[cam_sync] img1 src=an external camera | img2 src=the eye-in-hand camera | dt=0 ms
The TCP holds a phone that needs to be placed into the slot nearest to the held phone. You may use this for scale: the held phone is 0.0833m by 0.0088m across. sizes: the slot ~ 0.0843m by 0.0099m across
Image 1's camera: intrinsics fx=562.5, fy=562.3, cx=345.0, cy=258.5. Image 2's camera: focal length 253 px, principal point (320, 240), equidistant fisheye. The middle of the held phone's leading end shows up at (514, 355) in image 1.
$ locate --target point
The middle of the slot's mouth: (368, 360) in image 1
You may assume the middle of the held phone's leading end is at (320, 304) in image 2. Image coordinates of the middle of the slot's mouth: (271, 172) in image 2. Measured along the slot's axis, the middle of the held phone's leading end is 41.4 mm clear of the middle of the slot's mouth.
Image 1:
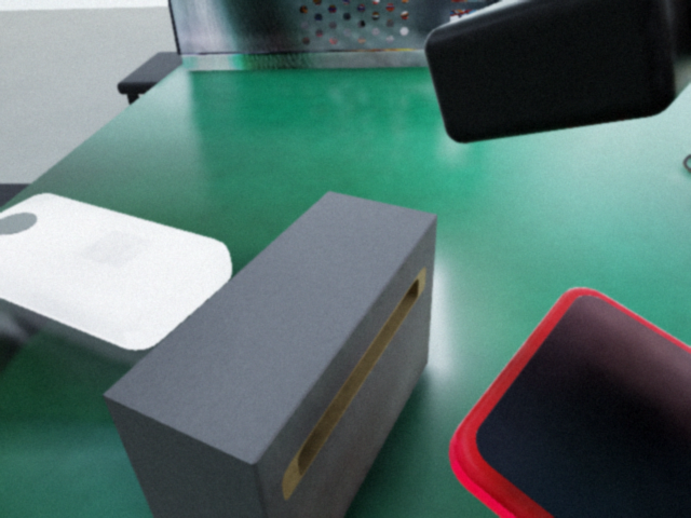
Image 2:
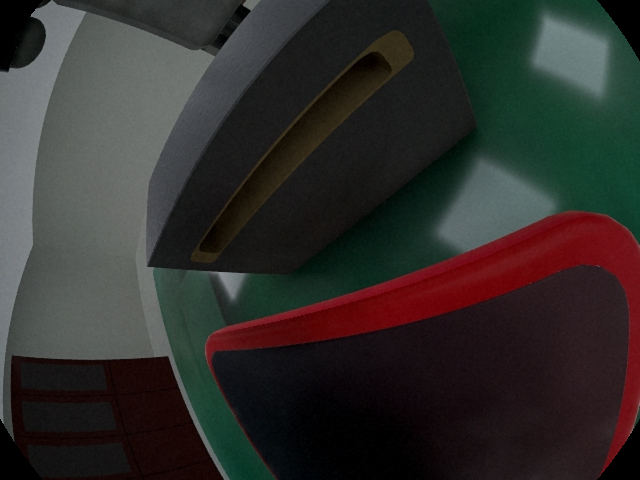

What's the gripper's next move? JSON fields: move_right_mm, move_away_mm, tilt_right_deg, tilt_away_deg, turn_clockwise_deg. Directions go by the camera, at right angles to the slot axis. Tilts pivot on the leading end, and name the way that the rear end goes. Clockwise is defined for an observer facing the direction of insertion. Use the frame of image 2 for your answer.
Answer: {"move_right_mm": 0.2, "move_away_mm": 14.8, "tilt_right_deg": 0, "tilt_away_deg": -19, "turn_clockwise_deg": 2}
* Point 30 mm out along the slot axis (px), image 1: (461, 392)
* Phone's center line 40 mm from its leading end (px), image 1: (649, 449)
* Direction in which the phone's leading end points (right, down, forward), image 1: [-0.76, -0.54, 0.37]
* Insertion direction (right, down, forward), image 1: [-0.89, -0.24, 0.40]
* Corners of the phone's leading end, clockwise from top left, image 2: (200, 335), (226, 325), (574, 199), (603, 198)
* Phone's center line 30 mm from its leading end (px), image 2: (383, 450)
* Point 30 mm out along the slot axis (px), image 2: (307, 269)
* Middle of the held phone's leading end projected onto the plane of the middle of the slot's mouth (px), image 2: (256, 132)
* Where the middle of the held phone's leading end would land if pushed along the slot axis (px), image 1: (380, 315)
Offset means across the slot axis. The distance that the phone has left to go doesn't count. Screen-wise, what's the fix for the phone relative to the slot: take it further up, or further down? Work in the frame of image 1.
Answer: Take it further down on the screen.
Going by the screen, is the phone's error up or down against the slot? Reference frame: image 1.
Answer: The error is up on the screen.
